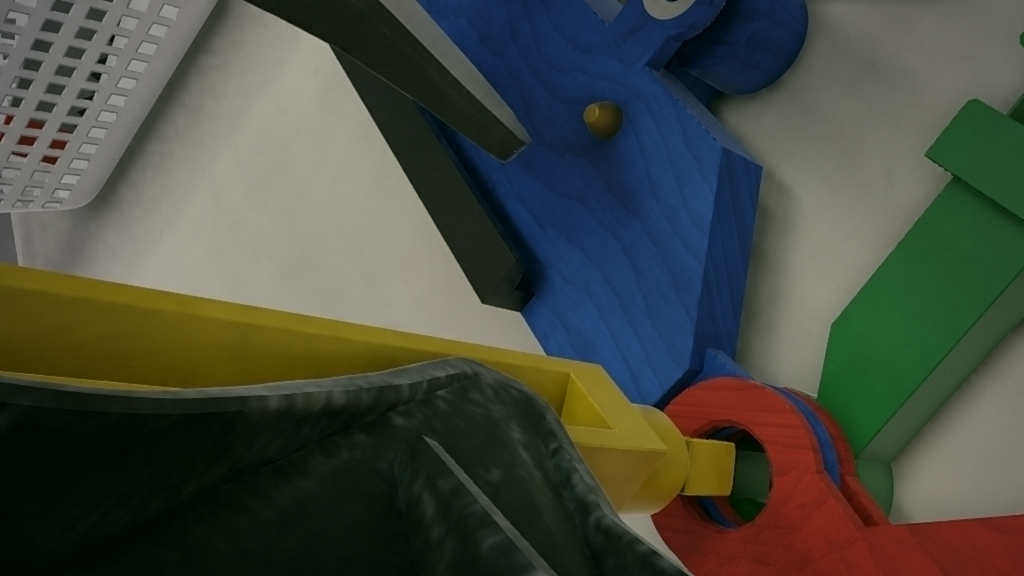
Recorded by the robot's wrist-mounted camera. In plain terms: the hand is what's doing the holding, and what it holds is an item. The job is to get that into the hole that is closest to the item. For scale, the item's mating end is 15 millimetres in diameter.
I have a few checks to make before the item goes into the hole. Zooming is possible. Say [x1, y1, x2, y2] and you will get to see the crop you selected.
[560, 316, 820, 576]
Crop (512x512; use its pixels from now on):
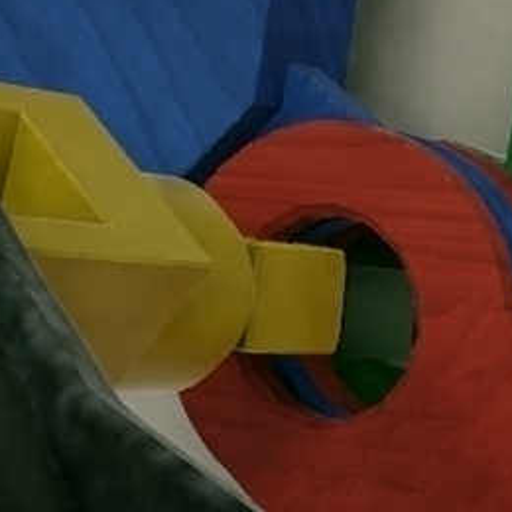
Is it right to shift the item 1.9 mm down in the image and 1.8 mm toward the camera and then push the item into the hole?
Yes. It's already straight, so go ahead.
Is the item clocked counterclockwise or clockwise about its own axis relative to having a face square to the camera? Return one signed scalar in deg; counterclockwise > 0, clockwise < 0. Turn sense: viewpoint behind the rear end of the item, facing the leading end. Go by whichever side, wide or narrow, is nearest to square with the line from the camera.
-5
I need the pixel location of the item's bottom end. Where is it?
(285, 291)
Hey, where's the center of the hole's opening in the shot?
(320, 315)
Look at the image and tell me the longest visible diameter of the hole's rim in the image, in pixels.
214 px
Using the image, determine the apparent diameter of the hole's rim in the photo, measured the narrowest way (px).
182 px
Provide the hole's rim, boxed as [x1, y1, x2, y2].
[232, 209, 414, 423]
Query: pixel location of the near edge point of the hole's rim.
(415, 323)
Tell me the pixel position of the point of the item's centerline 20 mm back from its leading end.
(151, 283)
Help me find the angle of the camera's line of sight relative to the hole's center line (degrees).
32 degrees
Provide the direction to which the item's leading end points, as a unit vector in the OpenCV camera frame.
[0.70, 0.16, 0.70]
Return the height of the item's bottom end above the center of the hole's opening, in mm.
3.1 mm
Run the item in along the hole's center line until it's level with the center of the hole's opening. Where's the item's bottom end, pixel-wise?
(303, 293)
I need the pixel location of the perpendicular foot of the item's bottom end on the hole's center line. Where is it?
(301, 314)
